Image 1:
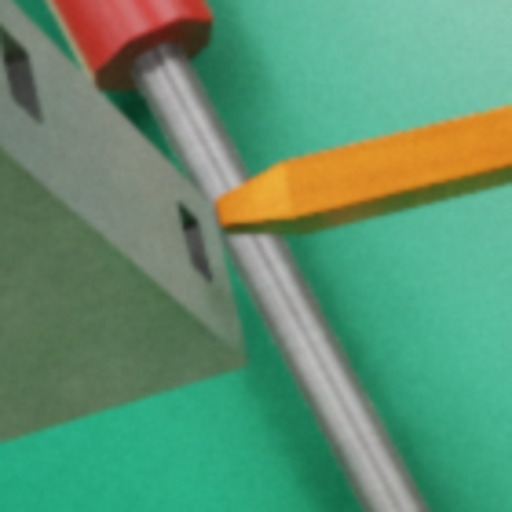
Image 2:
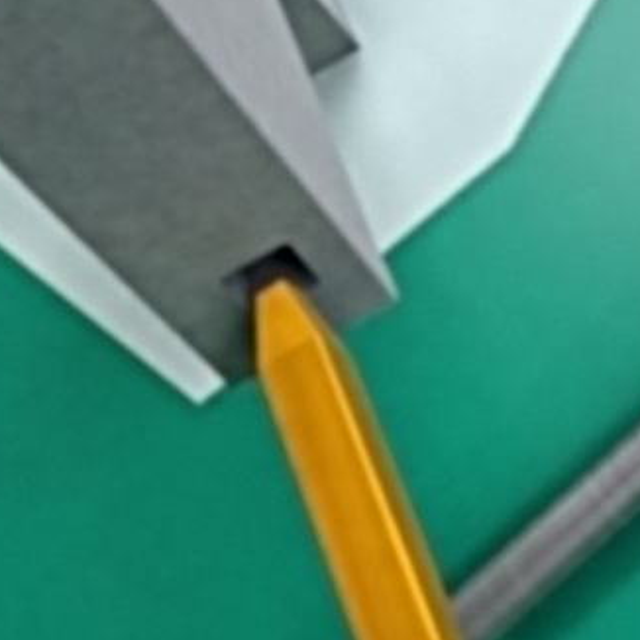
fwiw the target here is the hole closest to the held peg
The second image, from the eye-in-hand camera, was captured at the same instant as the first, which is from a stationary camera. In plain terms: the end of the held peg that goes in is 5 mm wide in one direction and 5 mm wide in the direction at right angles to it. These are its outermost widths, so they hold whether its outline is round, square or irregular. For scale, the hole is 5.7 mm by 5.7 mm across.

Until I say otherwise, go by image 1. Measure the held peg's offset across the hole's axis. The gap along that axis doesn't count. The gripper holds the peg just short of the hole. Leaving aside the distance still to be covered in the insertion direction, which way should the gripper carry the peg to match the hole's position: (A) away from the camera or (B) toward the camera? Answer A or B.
A
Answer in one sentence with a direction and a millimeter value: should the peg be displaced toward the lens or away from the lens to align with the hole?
It should be displaced 1.5 mm away from the lens.
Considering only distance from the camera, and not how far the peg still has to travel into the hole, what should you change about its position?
Move it farther from the camera
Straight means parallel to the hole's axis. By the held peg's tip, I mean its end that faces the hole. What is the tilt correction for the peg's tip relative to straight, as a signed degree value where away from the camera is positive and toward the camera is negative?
+7.6°
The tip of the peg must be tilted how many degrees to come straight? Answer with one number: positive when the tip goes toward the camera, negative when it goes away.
-7.6°
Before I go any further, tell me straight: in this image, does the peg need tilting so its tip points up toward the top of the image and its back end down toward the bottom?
No
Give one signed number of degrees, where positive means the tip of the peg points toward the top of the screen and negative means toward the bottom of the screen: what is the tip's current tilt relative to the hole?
3.8
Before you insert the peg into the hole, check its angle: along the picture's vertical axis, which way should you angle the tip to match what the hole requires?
Down
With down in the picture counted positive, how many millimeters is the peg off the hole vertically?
-1.4 mm
